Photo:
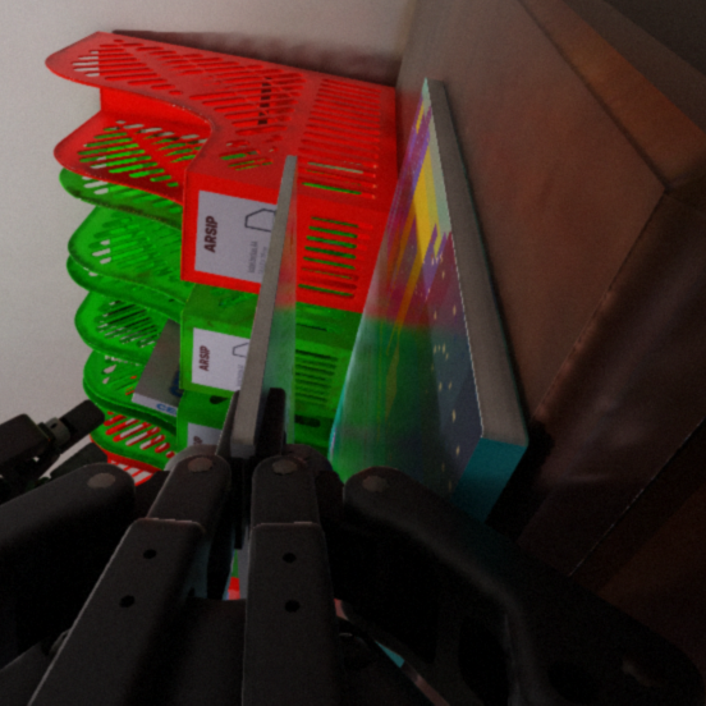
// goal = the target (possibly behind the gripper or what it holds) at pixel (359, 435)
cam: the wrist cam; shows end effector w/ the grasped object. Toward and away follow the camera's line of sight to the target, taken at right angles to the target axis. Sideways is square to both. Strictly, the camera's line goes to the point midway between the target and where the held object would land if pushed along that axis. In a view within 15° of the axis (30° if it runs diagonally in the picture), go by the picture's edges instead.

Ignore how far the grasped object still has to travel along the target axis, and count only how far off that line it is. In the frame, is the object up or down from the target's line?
It's down from the line in the frame.

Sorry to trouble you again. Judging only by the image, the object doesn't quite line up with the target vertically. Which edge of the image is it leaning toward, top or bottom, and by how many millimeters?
Bottom, 14.1 mm

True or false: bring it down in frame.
False

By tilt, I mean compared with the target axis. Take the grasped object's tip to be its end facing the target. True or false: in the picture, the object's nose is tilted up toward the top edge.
True
